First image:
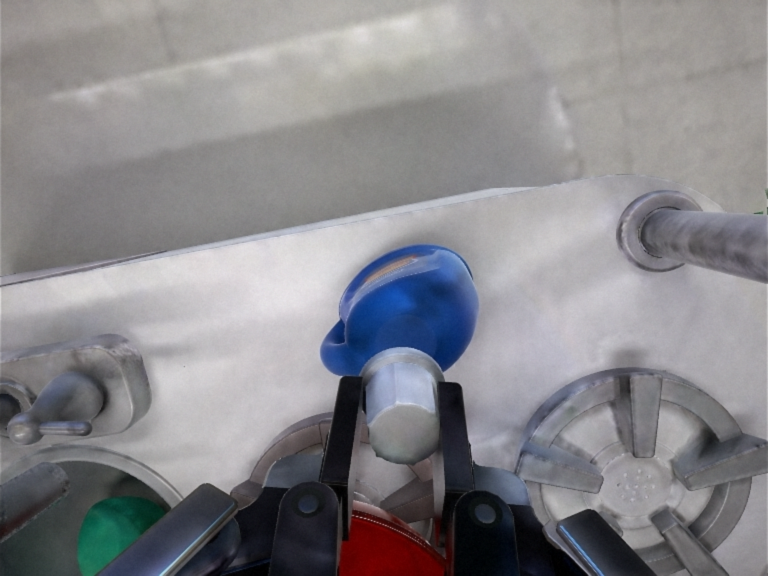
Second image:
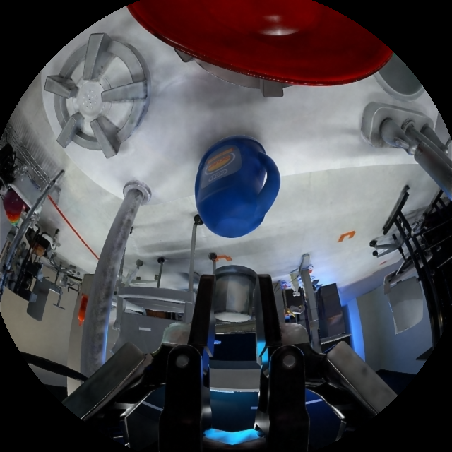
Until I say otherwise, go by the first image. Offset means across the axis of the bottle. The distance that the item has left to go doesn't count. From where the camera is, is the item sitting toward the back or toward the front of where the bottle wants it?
back

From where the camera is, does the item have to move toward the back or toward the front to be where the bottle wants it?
front

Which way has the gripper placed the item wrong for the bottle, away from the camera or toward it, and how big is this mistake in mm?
Away from the camera, 2 mm.

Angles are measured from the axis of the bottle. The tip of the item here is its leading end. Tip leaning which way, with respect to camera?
Toward the camera.

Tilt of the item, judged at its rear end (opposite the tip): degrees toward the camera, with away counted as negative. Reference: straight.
-10°

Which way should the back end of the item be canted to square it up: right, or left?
It should be canted left.

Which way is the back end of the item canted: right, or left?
It's canted right.

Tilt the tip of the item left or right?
Right
